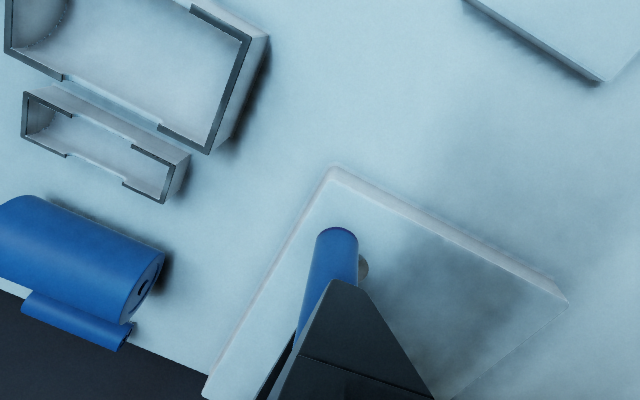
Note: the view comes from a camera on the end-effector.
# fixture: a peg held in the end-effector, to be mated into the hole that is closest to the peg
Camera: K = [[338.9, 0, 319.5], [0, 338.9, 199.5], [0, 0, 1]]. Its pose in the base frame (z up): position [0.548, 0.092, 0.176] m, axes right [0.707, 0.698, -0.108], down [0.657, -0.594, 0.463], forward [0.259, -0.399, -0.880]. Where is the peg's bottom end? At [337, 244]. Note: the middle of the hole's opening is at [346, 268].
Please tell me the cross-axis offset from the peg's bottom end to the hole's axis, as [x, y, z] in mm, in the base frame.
[11.2, -5.7, 0.0]

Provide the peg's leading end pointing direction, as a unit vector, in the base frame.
[0.00, 0.01, -1.00]

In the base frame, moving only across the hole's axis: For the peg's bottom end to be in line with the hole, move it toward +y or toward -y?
-y

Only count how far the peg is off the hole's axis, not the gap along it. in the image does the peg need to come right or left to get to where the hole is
right

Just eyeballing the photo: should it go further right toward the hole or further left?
It should go further right.

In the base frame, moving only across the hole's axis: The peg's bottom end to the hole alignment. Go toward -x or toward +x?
+x

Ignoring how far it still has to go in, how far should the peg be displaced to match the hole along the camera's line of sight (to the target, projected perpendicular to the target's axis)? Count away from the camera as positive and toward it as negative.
+11.8 mm

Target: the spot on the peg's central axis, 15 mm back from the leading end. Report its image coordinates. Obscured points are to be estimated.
[333, 270]

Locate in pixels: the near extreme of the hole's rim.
[348, 250]

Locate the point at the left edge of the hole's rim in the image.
[325, 266]

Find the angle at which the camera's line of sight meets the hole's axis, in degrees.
39 degrees

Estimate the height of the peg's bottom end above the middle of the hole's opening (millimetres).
1.2 mm

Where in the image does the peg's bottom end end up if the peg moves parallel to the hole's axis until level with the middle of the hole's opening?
[337, 242]
